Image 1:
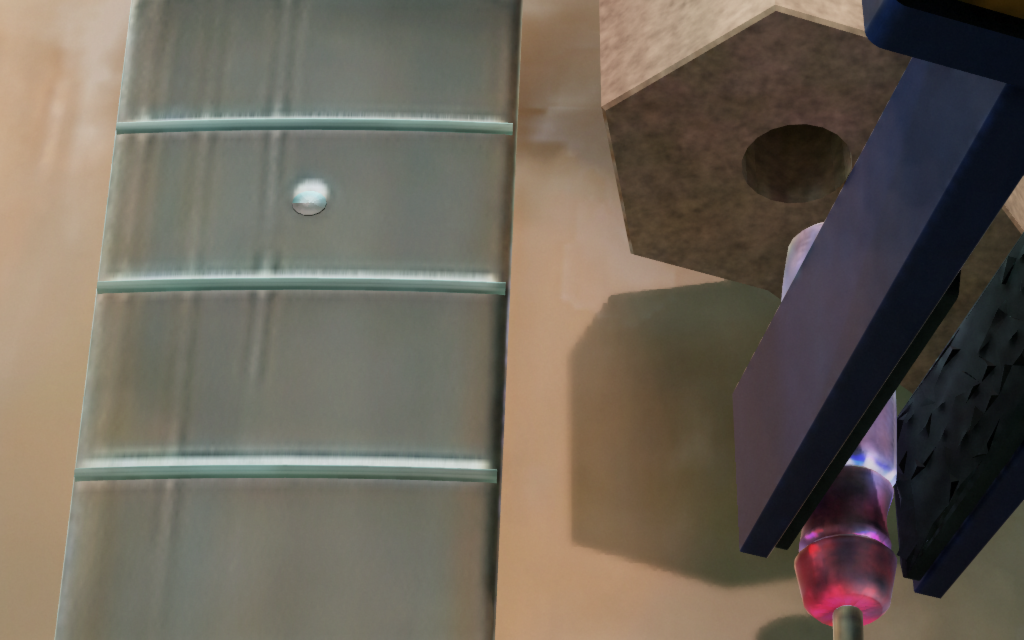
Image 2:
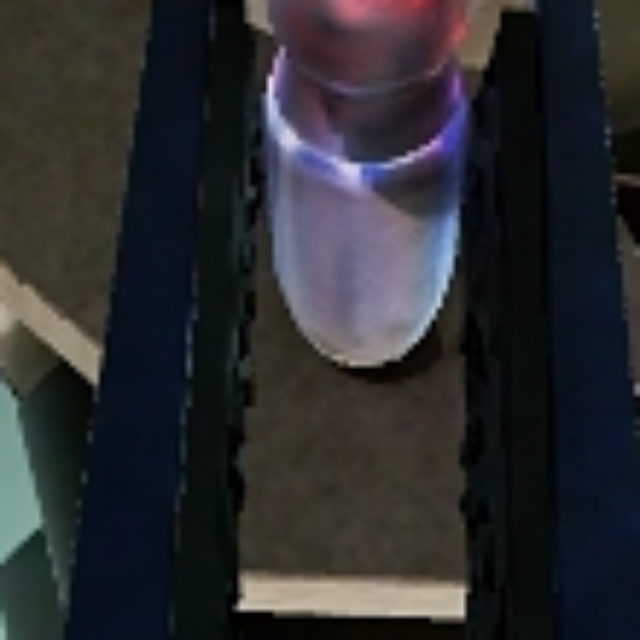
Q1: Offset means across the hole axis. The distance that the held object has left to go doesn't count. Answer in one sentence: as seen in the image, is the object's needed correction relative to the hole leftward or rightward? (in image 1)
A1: Its needed correction is leftward.
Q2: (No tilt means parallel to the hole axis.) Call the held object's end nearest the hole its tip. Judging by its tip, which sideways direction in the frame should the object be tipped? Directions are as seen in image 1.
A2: Left
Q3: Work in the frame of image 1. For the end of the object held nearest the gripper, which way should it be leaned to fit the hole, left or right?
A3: right
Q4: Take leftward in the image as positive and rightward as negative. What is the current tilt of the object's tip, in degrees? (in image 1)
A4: -2°
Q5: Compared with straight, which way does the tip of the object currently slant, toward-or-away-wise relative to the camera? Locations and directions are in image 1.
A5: Toward the camera
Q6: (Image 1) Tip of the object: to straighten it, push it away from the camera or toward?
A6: Away
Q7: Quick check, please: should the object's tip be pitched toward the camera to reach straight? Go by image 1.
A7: No
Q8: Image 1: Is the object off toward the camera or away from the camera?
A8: toward the camera
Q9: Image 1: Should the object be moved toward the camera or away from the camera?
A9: away from the camera
